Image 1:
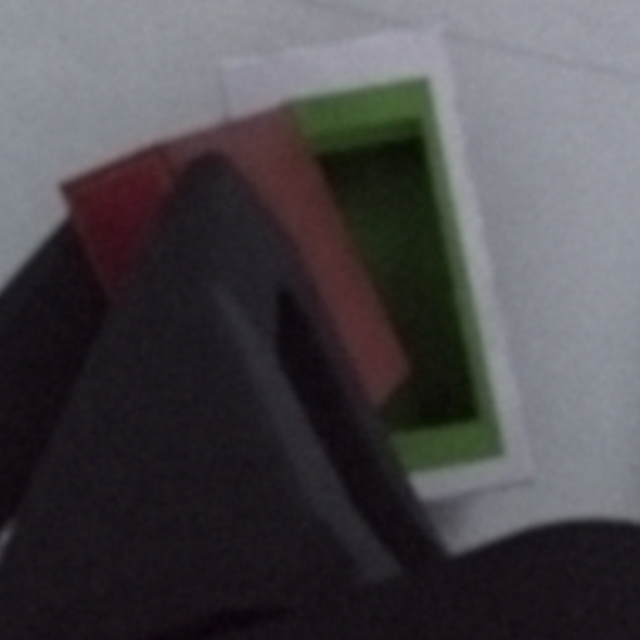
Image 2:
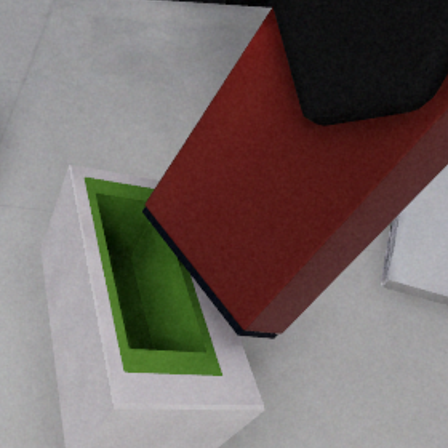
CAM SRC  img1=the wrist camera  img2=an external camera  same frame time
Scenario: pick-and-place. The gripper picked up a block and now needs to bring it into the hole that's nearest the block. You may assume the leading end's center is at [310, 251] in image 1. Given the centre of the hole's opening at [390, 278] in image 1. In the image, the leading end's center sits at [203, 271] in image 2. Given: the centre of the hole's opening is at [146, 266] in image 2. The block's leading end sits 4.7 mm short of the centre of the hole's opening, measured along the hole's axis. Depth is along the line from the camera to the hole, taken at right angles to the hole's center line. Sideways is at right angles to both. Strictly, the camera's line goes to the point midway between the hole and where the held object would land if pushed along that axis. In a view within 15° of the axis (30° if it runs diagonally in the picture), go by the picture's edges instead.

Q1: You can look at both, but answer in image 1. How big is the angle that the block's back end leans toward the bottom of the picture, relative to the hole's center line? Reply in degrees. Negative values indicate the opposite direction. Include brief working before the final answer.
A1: Leading end at [310, 251]
10 mm back along its center line: [285, 267]
If it were straight, that would be at [303, 244]
The difference has a component of 23.6 px toward the bottom of the picture
At about 9.56 px/mm, that's 23.6 / 9.56 = 2.5 mm
Its back end leans asin(2.5 / 10) = 14° that way, so its leading end points toward the top of the picture
So: 14
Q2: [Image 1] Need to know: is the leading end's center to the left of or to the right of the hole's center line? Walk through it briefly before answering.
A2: Leading end at [310, 251], hole at [390, 278]
Gap along the axis ≈ 4.7 mm
Pushed straight in, it lands at [313, 255]
Its miss has a component of 77.3 px to the left
Scale that way ≈ 9.09 px/mm
Offset = 77.3 / 9.09 = 8.5 mm
So: Left
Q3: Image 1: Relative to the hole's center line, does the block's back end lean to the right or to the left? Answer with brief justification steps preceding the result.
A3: Leading end at [310, 251]
10 mm back along its center line: [285, 267]
If it were straight, that would be at [303, 244]
The difference has a component of 18.3 px to the left
At about 9.76 px/mm, that's 18.3 / 9.76 = 1.9 mm
Its back end leans asin(1.9 / 10) = 11° that way, so its leading end points to the right
So: Left
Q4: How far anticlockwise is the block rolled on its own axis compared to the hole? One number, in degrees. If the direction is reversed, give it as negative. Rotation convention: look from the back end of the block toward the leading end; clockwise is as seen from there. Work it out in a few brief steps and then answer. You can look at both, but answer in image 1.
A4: Across its leading end, its midline runs from [250, 118] to [370, 383]
Matched to the hole, that would run from [279, 109] to [341, 391]
So it's rolled about 12° anticlockwise
So: 12
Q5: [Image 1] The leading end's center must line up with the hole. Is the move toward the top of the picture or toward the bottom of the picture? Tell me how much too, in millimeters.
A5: 2.5 mm down
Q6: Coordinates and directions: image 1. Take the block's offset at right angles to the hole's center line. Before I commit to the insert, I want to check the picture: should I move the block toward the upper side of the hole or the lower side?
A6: Move it toward the lower side in the picture.
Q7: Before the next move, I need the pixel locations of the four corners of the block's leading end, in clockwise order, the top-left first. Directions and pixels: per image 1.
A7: [209, 135], [292, 100], [413, 367], [328, 399]
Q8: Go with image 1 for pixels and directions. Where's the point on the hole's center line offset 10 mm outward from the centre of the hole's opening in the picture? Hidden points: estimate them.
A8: [387, 272]
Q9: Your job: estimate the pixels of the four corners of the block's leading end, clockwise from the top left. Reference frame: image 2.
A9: [139, 210], [177, 221], [276, 340], [237, 337]
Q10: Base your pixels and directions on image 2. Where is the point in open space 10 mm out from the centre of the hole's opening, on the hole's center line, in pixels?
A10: [170, 225]
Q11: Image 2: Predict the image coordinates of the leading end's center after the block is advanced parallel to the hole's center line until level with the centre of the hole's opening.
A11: [191, 288]
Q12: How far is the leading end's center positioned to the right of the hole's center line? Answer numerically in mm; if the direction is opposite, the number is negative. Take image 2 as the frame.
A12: 8.7
